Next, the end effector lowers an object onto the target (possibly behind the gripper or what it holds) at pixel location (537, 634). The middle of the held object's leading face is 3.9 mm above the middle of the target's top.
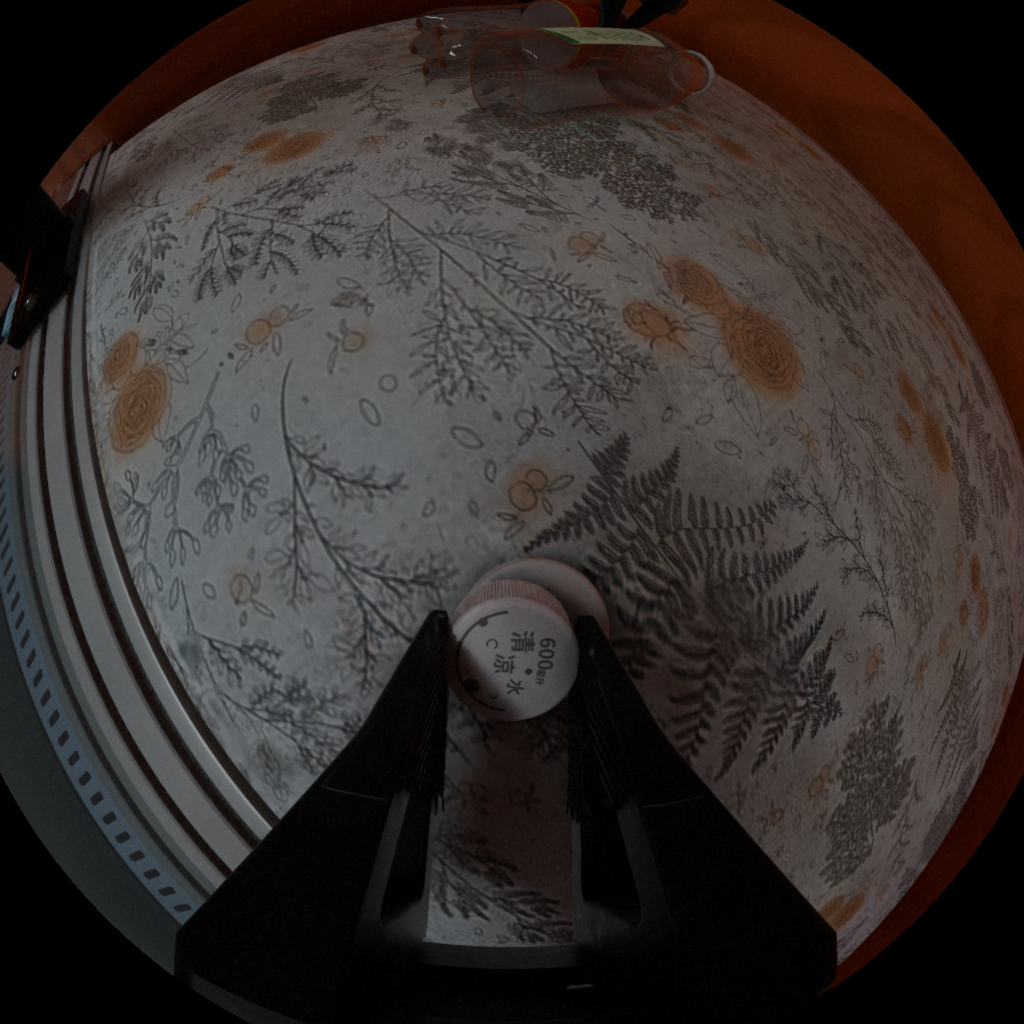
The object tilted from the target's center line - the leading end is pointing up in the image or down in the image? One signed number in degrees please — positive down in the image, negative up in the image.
-11
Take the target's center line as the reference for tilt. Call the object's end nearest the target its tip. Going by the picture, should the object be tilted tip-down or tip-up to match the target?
tip-down
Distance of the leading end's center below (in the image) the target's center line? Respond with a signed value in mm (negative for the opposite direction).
0.4
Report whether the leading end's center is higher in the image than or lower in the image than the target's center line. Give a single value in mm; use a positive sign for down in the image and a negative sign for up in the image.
0.4
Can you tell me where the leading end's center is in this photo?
(510, 638)
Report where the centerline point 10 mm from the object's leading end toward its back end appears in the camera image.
(511, 654)
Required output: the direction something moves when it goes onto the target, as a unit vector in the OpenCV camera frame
[-0.09, 0.16, 0.98]
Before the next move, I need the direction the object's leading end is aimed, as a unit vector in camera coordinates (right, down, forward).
[-0.02, -0.02, 1.00]
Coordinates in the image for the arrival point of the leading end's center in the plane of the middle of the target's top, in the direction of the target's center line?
(508, 636)
